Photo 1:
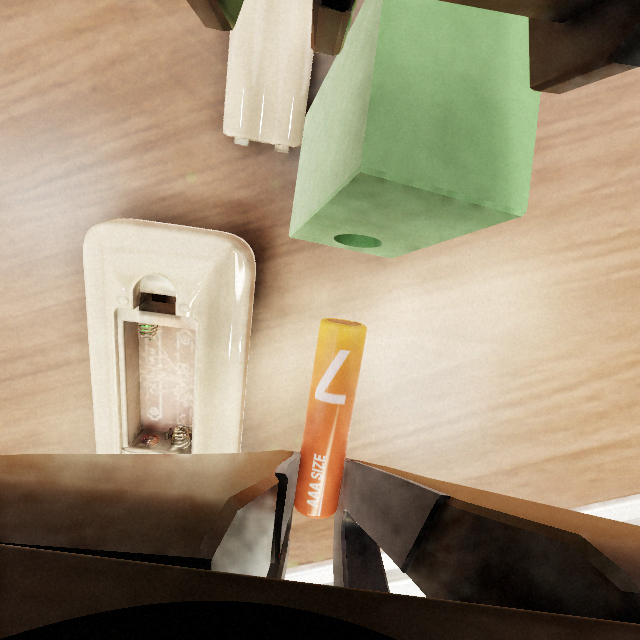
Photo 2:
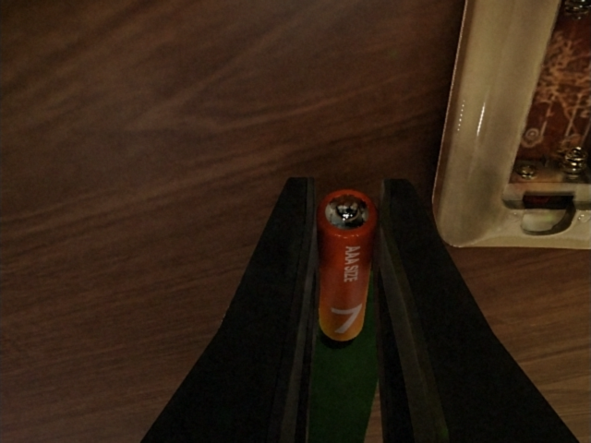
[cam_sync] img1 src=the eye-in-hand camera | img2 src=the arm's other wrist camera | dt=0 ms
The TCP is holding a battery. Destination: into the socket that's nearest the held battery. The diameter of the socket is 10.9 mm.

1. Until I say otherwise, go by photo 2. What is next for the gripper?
Swing the battery's rear end 10 deg toward the bottom of the picture, pivoting on its leading end. Move the battery 0.8 mm to the left and 2.9 mm toward the top of the picture. Then guide it straight in.
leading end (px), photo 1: (344,322)
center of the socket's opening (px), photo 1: (357,241)
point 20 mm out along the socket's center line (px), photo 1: (346,330)
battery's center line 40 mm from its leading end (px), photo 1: (316,494)
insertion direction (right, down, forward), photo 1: [0.14, -0.99, 0.04]
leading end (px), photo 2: (341,321)
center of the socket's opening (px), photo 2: (336,328)
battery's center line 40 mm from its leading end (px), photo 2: (346,221)
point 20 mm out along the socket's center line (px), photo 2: (337,307)
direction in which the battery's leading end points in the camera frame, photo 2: [0.05, 0.58, 0.81]
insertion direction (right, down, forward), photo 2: [0.06, 0.43, 0.90]
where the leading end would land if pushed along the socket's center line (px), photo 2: (340,339)
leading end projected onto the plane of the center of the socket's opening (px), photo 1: (355,237)
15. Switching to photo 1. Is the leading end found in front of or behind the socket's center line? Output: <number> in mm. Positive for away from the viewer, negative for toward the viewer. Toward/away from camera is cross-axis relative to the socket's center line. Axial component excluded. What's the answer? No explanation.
-3.0
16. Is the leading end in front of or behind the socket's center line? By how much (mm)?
in front, 3.0 mm
